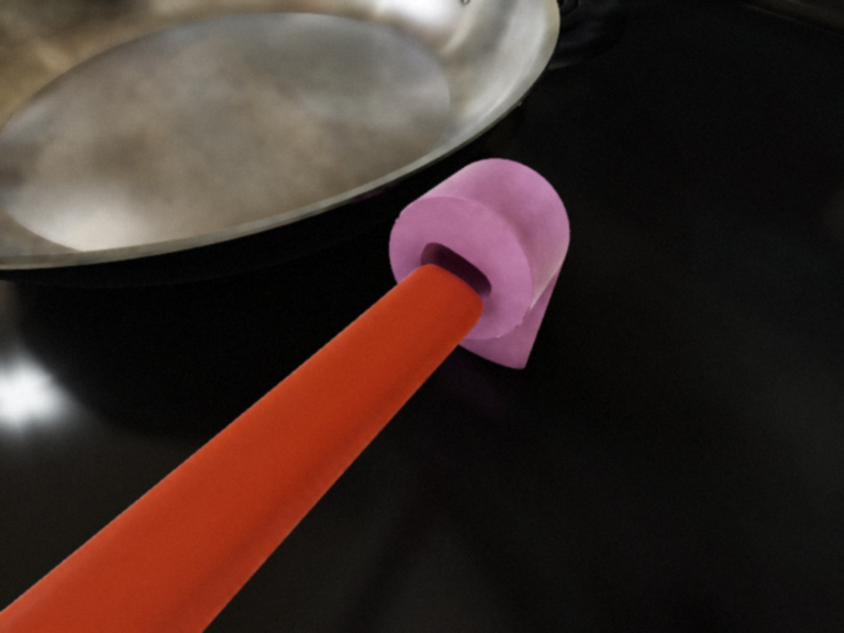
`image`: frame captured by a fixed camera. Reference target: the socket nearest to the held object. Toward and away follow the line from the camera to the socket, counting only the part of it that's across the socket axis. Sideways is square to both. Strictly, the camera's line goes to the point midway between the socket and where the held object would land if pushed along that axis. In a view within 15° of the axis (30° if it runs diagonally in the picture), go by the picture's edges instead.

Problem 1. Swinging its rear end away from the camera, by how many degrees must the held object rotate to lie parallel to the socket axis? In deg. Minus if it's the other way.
4
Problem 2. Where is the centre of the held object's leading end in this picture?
[457, 285]
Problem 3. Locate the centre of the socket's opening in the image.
[454, 274]
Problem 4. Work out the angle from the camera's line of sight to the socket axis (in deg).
41
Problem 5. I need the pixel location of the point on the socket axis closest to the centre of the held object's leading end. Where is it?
[448, 280]
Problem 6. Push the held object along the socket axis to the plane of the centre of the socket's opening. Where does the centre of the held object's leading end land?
[463, 279]
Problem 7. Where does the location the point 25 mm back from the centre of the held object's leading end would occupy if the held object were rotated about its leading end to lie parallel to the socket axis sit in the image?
[390, 356]
